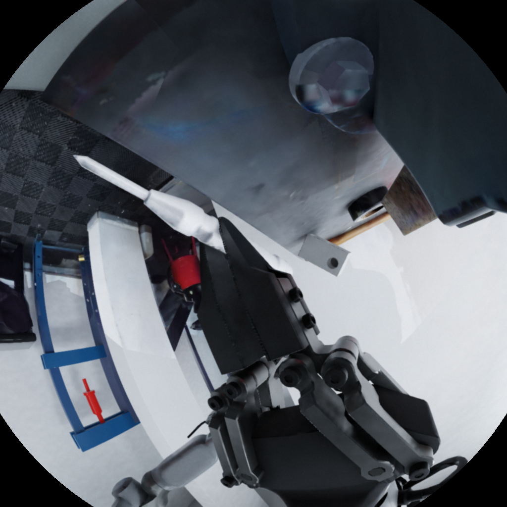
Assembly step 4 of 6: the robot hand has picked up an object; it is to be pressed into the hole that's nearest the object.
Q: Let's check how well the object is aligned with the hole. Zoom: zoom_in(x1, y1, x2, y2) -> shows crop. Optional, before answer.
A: zoom_in(240, 220, 340, 320)
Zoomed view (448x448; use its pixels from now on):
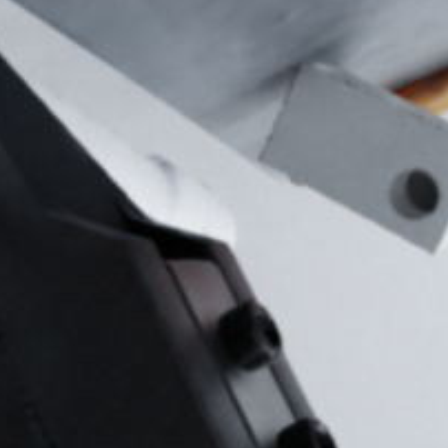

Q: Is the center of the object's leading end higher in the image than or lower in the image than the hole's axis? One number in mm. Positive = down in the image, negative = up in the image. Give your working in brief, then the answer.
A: Leading end at [211, 239], hole at [413, 194]
Gap along the axis ≈ 146.1 mm
Pushed straight in, it lands at [412, 177]
Its miss has a component of 17.1 px up in the image
Scale that way ≈ 3.44 px/mm
Offset = 17.1 / 3.44 = 5.0 mm
=> -5.0

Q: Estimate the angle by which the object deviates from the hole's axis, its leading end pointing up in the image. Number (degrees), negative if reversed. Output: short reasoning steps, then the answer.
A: Leading end at [211, 239]
20 mm back along its center line: [134, 197]
If it were straight, that would be at [147, 258]
The difference has a component of 58.0 px up in the image
At about 7.78 px/mm, that's 58.0 / 7.78 = 7.5 mm
Its tail end leans asin(7.5 / 20) = 22° that way, so its leading end points down in the image
=> -22

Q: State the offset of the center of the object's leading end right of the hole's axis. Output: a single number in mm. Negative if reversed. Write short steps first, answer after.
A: Leading end at [211, 239], hole at [413, 194]
Gap along the axis ≈ 146.1 mm
Pushed straight in, it lands at [412, 177]
Its miss has a component of 1.4 px left
Scale that way ≈ 3.3 px/mm
Offset = 1.4 / 3.3 = 0.4 mm
=> -0.4

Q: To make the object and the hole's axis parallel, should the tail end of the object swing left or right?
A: right

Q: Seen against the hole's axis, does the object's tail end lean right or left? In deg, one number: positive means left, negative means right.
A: 8

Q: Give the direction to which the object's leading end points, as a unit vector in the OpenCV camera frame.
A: [0.62, 0.34, 0.71]

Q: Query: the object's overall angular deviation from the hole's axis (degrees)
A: 23
